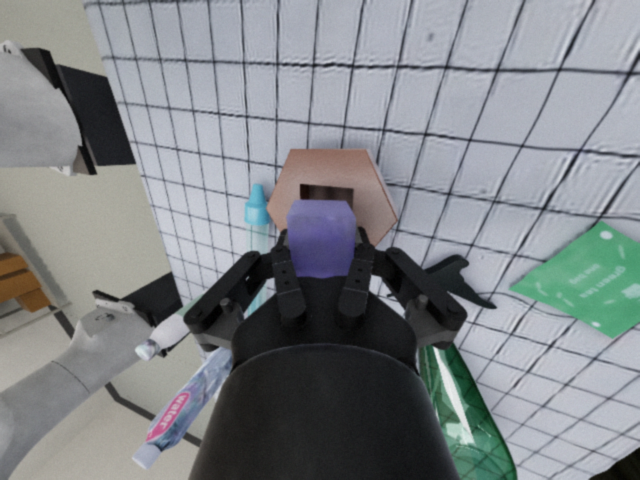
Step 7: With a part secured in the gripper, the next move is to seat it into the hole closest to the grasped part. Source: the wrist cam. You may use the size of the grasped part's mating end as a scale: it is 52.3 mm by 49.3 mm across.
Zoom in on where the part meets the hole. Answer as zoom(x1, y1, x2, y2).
zoom(260, 140, 380, 260)
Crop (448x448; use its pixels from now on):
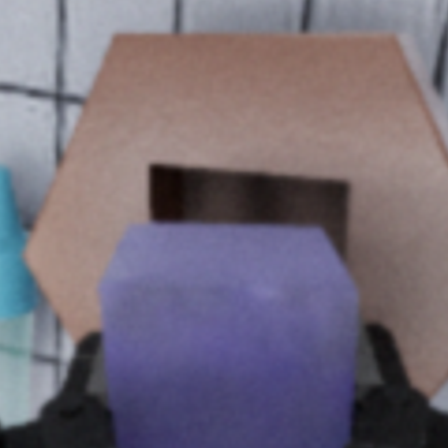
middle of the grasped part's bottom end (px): (226, 318)
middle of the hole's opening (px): (243, 276)
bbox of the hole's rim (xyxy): [146, 164, 351, 385]
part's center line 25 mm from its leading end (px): (224, 355)
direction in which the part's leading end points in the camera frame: [0.02, -0.41, 0.91]
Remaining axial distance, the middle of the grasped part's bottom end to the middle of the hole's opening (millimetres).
Unclear at this size: about 2 to 23 mm. A closer look would settle it.
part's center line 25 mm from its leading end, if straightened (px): (193, 353)
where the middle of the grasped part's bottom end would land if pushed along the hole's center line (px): (240, 304)
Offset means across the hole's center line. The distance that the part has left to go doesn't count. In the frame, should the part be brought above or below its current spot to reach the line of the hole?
Above
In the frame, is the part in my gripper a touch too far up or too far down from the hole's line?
down
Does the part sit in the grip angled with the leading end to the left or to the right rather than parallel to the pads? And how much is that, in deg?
0°
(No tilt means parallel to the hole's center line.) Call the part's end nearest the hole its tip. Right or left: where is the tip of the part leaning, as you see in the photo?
left
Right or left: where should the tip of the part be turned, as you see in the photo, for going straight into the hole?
right
